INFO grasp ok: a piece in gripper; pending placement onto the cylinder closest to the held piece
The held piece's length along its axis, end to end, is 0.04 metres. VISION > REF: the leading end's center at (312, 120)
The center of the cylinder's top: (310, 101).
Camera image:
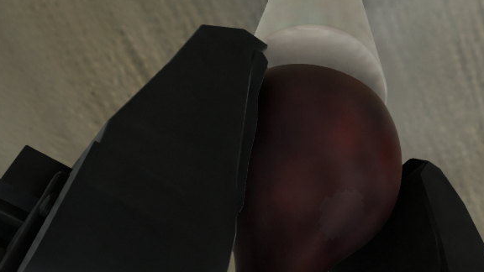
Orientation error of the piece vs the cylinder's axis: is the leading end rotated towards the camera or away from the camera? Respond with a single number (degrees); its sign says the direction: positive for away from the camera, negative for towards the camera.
-24.9
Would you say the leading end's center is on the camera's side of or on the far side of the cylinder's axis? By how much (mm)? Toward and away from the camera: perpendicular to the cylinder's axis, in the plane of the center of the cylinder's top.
Far side, 0.2 mm
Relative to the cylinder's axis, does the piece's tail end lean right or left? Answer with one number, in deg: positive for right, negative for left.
-8.6
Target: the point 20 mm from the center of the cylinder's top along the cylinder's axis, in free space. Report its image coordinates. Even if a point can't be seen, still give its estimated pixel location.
(308, 151)
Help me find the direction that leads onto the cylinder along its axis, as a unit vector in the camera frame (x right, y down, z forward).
[0.06, -0.38, 0.92]
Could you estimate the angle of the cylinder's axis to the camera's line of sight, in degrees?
23.3 degrees
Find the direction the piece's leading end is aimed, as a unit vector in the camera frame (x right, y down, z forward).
[0.21, -0.72, 0.66]
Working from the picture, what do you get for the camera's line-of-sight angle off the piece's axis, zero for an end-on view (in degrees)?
50.8 degrees
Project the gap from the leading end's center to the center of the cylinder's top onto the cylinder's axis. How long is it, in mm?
8.5 mm
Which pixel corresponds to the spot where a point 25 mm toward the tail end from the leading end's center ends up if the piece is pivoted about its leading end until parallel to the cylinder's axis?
(309, 200)
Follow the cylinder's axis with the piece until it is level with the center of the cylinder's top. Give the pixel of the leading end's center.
(313, 101)
